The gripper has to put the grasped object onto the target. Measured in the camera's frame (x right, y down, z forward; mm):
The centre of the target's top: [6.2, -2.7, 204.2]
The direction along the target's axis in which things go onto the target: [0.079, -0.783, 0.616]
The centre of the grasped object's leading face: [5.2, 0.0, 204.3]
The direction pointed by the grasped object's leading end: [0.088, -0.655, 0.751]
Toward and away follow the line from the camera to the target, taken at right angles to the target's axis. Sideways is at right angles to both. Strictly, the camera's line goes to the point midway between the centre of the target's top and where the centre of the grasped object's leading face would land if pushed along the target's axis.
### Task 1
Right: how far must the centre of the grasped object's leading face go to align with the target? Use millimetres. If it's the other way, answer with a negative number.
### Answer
0.8
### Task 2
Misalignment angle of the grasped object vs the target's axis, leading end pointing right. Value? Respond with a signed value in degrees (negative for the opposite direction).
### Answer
1
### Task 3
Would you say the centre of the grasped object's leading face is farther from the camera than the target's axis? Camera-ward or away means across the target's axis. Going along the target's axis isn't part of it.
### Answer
Yes
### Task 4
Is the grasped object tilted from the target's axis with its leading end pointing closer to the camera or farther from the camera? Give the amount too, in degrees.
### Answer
Farther, 11 deg
